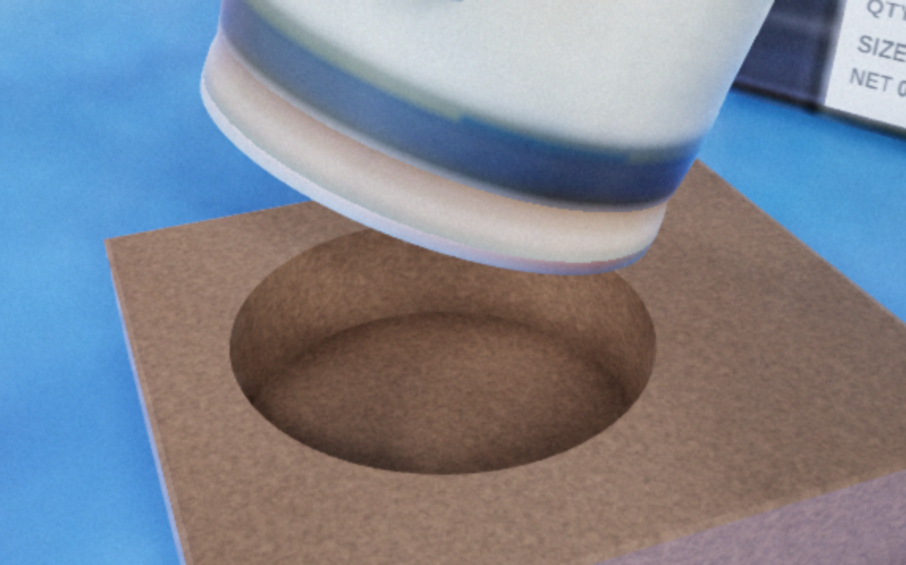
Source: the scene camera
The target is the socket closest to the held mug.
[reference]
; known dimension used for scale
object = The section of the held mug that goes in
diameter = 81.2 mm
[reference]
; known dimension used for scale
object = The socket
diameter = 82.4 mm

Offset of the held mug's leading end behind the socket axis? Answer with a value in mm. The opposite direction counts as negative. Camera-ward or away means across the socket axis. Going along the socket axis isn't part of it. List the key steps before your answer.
Bottom at (433, 147), socket at (442, 327)
Gap along the axis ≈ 40.9 mm
Pushed straight in, it lands at (434, 339)
Its miss has a component of 11.8 px toward the viewer
Scale that way ≈ 3.05 px/mm
Offset = 11.8 / 3.05 = 3.9 mm
So: -3.9
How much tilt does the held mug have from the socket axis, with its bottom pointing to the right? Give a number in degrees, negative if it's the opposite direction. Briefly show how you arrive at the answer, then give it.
Bottom at (433, 147)
20 mm back along its center line: (474, 36)
If it were straight, that would be at (433, 33)
The difference has a component of 41.6 px to the right
At about 6.21 px/mm, that's 41.6 / 6.21 = 6.7 mm
Its upper end leans asin(6.7 / 20) = 20° that way, so its bottom points to the left
So: -20
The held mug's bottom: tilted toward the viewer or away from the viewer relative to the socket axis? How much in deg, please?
6° toward
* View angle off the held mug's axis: 70°
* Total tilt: 20°
